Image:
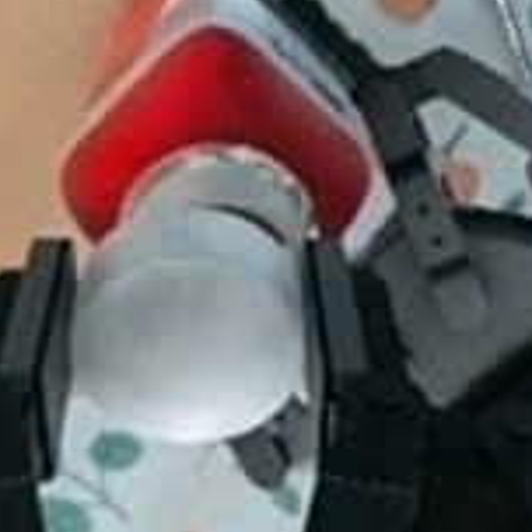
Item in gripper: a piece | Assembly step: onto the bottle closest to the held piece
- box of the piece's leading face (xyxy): [77, 205, 301, 384]

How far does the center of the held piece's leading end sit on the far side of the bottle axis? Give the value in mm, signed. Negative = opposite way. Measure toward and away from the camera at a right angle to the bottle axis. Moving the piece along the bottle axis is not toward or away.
0.5

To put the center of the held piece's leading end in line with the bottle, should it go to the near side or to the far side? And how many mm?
near side, 0.5 mm
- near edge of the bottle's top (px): (218, 196)

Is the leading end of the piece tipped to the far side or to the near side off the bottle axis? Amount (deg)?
near side, 10°
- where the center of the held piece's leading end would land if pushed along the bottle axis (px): (190, 280)
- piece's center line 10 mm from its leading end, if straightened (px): (189, 327)
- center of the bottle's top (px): (217, 278)
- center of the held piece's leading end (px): (189, 299)
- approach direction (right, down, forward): [-0.03, -0.37, 0.93]
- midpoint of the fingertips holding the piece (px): (188, 298)
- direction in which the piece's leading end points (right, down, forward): [-0.02, -0.52, 0.85]
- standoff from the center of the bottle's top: 7.5 mm
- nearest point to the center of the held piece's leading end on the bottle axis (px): (218, 297)
